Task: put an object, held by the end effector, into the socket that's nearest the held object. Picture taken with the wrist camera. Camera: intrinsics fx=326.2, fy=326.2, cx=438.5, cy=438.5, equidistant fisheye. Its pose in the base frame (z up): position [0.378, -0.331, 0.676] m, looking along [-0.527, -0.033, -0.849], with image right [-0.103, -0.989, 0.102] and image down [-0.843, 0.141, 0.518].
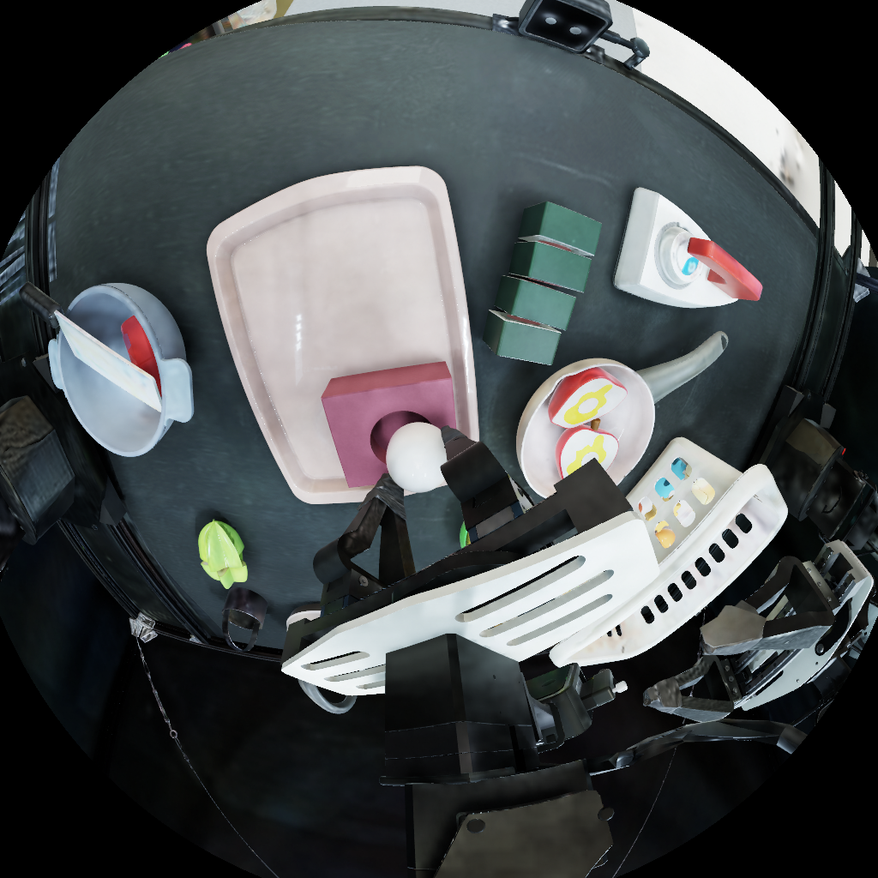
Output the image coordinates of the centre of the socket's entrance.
(403, 441)
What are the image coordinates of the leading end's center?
(420, 451)
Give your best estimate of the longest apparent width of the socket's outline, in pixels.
67
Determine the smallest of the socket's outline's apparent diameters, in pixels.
57
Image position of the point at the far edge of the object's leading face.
(421, 479)
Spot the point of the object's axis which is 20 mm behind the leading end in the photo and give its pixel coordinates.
(417, 467)
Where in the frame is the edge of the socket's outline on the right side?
(437, 439)
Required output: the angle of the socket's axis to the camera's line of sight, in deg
32
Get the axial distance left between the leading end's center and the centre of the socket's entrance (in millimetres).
7
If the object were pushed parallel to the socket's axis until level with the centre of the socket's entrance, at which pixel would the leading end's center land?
(419, 445)
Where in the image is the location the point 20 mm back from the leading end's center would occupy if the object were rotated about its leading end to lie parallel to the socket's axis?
(422, 471)
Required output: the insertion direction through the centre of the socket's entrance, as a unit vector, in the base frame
[0.00, 0.00, -1.00]
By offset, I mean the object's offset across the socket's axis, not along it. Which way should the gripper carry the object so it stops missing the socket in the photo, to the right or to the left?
It should carry it to the left.
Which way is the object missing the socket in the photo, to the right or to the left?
It's missing it to the right.
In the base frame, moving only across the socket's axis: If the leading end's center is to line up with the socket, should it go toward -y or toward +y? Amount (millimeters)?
9 mm +y
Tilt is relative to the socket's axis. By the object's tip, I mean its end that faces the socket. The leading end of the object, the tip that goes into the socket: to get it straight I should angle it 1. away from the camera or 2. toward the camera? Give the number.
2
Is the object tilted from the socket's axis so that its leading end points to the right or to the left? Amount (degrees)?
7° right
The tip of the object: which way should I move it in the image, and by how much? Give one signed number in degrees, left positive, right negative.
7°
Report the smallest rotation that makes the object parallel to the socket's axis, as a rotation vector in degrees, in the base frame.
[6, -9, 0]
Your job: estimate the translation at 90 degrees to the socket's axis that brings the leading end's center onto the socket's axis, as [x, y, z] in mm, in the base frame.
[5.0, 9.1, 0.0]
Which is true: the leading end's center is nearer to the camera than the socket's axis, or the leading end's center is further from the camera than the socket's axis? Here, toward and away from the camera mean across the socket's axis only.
Further
